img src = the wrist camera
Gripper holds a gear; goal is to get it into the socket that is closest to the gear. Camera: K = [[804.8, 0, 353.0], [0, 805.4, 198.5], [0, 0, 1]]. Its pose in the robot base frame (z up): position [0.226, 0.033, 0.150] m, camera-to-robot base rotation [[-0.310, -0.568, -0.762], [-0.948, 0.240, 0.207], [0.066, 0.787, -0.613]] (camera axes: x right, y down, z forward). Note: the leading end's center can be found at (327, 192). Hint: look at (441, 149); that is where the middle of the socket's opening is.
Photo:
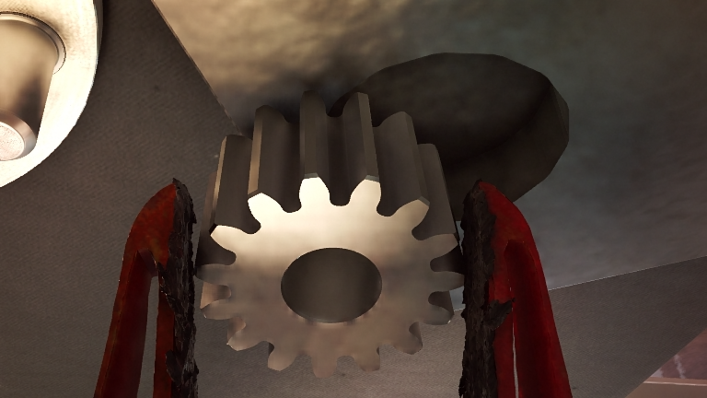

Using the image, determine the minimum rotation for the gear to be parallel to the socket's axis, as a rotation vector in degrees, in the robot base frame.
[-4, -15, 0]
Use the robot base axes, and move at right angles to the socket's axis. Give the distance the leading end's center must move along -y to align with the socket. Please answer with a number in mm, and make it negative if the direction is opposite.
+21.2
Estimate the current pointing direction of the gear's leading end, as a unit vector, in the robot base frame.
[-0.27, 0.07, -0.96]
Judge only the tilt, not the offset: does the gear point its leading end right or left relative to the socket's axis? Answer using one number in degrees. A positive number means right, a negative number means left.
-1
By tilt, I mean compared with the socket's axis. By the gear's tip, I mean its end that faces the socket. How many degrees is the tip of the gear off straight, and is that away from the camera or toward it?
16°, away from the camera
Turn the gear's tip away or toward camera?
toward
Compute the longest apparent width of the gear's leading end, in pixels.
235 px
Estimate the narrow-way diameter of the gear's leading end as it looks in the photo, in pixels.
190 px
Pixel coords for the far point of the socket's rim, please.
(443, 223)
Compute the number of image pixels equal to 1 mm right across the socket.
5.5
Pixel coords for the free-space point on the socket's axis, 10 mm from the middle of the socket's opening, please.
(449, 191)
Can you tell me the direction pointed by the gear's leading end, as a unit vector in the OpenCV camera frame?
[-0.05, -0.59, 0.81]
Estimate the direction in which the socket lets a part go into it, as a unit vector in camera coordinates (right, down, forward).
[-0.07, -0.79, 0.61]
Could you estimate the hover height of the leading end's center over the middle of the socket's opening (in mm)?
6.1 mm
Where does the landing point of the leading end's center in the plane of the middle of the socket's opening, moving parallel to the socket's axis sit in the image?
(326, 166)
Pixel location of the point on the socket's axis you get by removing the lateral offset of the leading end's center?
(446, 174)
